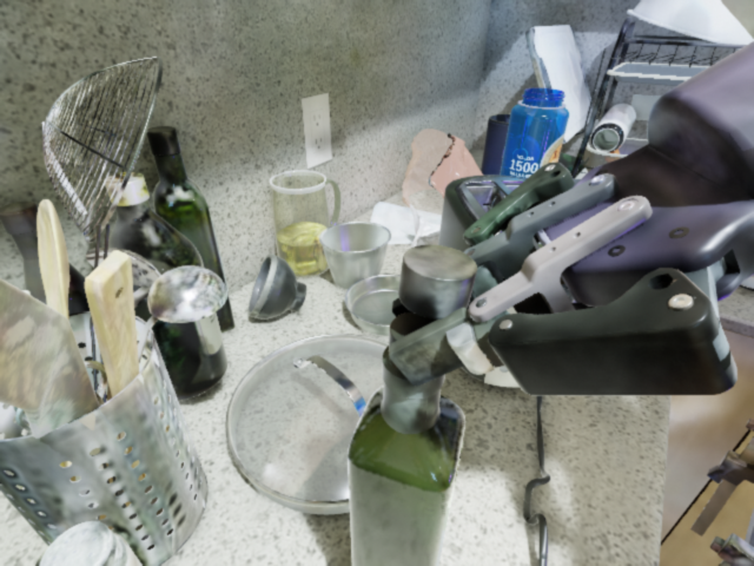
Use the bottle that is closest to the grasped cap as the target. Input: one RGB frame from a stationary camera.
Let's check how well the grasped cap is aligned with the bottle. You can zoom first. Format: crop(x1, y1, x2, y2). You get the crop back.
crop(360, 230, 500, 370)
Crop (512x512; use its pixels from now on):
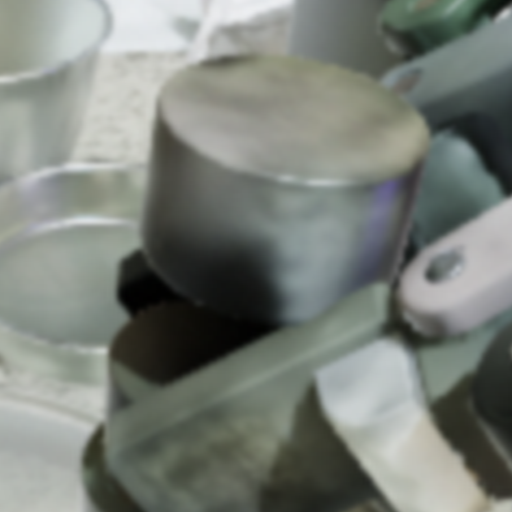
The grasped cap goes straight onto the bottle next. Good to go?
No. Tilt the grasped cap's top 5 degrees to the left and 3 degrees toward the viewer, pivoting on its bottom. Move the grasped cap 5.5 mm to the left and 1.5 mm toward the viewer. Then push it straight on.
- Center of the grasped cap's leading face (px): (265, 254)
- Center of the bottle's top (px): (208, 358)
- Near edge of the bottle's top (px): (200, 427)
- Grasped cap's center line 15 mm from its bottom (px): (287, 143)
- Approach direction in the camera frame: [-0.01, 0.83, 0.55]
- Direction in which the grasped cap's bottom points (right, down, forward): [-0.10, 0.85, 0.51]
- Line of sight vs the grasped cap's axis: 58 degrees
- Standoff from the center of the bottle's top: 15.2 mm
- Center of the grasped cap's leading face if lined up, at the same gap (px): (216, 257)
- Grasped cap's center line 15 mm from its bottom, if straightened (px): (276, 145)
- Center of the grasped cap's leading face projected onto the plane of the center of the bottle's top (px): (254, 355)
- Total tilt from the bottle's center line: 6 degrees
